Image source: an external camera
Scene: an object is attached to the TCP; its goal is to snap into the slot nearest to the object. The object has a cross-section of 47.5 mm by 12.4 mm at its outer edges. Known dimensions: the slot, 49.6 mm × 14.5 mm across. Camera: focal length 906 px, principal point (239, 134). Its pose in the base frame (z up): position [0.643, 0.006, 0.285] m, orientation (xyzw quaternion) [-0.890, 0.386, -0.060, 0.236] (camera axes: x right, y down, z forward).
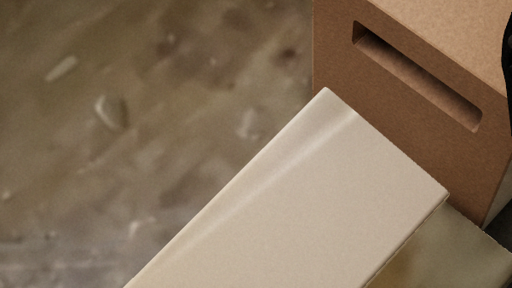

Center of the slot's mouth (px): (414, 75)
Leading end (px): (383, 144)
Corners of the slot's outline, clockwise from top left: (353, 18), (483, 111), (475, 134), (351, 44)
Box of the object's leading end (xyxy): [322, 84, 451, 204]
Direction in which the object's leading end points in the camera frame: [0.69, -0.68, 0.23]
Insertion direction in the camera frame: [0.70, -0.66, 0.29]

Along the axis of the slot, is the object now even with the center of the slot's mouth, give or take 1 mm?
No
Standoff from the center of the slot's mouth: 26 mm
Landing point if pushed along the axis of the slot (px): (439, 88)

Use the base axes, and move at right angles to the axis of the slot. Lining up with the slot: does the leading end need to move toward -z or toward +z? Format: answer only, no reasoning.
-z

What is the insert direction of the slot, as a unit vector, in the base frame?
[1.00, 0.00, 0.00]

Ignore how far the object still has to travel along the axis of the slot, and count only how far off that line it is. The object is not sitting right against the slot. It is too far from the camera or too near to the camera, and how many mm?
Too near to the camera, by 6 mm.

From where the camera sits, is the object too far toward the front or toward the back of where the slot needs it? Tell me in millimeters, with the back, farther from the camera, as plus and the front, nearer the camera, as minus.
-6 mm

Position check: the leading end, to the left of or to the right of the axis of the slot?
Right

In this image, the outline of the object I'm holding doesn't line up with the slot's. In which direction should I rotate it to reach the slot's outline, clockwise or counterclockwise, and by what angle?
Counterclockwise, 8°.

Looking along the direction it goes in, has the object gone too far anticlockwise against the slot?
No

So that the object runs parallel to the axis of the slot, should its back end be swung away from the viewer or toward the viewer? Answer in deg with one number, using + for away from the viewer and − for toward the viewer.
-4

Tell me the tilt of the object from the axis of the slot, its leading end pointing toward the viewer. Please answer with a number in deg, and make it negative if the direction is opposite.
4

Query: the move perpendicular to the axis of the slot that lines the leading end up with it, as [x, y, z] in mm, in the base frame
[0.0, 9.3, -3.1]
